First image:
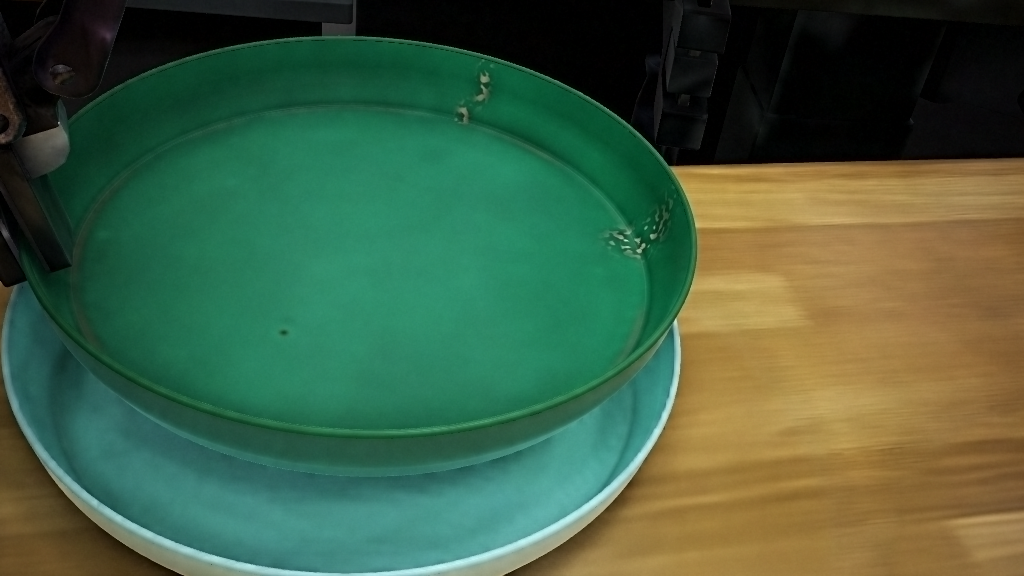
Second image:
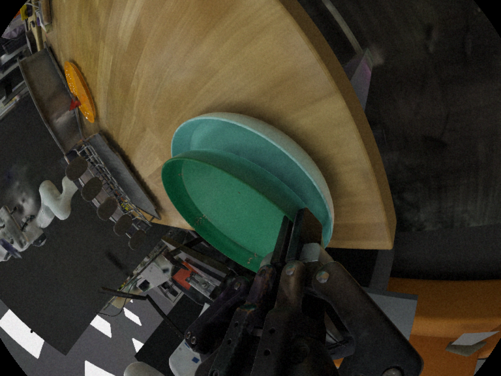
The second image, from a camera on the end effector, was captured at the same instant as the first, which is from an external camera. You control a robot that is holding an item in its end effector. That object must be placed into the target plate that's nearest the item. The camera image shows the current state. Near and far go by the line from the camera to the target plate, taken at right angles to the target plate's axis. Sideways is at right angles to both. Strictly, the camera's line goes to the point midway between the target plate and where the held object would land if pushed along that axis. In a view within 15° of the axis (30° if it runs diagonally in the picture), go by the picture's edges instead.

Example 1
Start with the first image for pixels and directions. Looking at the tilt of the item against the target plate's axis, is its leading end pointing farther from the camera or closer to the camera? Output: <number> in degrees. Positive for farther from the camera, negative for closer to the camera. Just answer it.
-1
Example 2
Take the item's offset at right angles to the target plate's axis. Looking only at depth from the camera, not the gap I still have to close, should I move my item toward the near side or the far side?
Toward the near side.
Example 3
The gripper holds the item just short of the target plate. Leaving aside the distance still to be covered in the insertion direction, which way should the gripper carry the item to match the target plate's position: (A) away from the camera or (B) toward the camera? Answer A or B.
B
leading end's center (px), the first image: [368, 258]
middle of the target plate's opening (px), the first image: [356, 301]
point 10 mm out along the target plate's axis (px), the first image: [356, 274]
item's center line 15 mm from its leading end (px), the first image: [369, 216]
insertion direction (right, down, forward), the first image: [-0.11, 0.76, 0.64]
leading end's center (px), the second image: [244, 216]
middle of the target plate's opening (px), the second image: [238, 203]
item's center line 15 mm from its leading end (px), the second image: [236, 227]
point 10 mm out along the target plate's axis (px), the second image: [233, 211]
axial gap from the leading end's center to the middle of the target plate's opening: 2.2 mm
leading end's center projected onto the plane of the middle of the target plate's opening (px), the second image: [245, 215]
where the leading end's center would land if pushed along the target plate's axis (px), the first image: [367, 263]
